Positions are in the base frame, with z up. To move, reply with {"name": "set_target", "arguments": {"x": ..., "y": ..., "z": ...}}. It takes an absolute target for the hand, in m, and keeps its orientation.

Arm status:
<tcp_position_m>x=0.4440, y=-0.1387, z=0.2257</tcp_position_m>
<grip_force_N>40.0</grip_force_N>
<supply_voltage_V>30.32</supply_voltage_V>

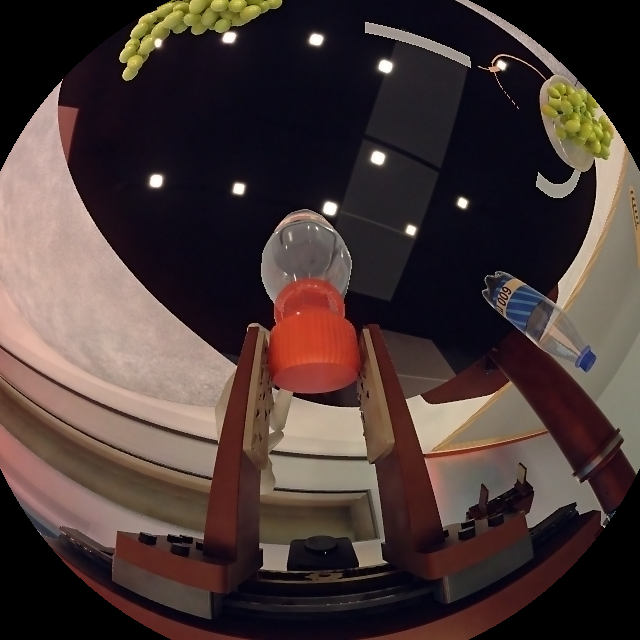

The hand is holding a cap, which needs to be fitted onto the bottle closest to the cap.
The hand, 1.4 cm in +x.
{"name": "set_target", "arguments": {"x": 0.4580, "y": -0.1387, "z": 0.2257}}
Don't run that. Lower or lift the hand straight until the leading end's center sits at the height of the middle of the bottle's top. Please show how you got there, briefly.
Now at x=0.4440, y=-0.1387, z=0.2257
Move by x=0.0000, y=0.0000, z=-0.0077
x: 0.4440 + 0.0000 = 0.4440
y: -0.1387 + 0.0000 = -0.1387
z: 0.2257 - 0.0077 = 0.2180
Answer: {"name": "set_target", "arguments": {"x": 0.4440, "y": -0.1387, "z": 0.2180}}
